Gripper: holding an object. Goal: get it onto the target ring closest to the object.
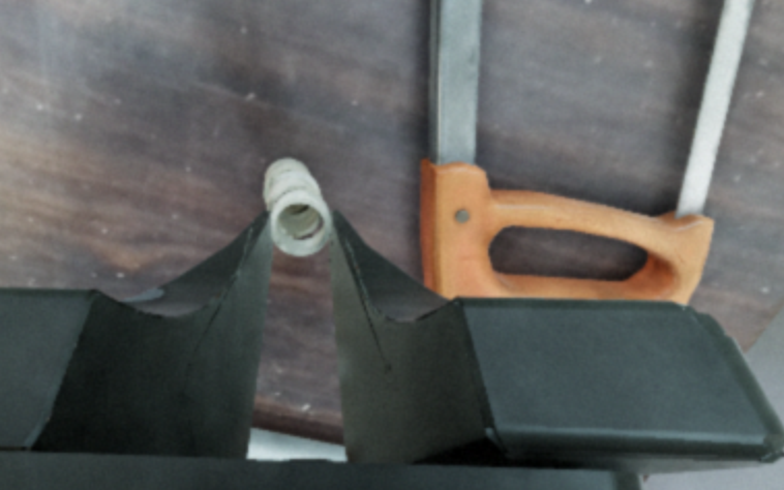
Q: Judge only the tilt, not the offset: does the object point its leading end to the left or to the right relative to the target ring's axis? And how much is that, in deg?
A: right, 4 degrees
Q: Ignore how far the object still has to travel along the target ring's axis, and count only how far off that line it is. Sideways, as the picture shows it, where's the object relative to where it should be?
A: Too far right
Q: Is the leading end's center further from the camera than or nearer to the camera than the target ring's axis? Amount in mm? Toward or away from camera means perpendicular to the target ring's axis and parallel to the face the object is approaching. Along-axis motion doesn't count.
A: further, 0.6 mm
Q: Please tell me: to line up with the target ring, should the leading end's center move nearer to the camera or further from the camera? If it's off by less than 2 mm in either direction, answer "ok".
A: ok
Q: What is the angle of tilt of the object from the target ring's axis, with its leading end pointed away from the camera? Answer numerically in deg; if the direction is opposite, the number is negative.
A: 4
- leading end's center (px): (300, 217)
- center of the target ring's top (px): (295, 211)
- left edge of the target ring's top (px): (267, 215)
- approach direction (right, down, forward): [-0.04, -0.35, 0.93]
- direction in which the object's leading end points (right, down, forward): [0.04, -0.30, 0.95]
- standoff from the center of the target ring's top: 5.0 mm
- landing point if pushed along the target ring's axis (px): (300, 212)
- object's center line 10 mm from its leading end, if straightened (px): (302, 228)
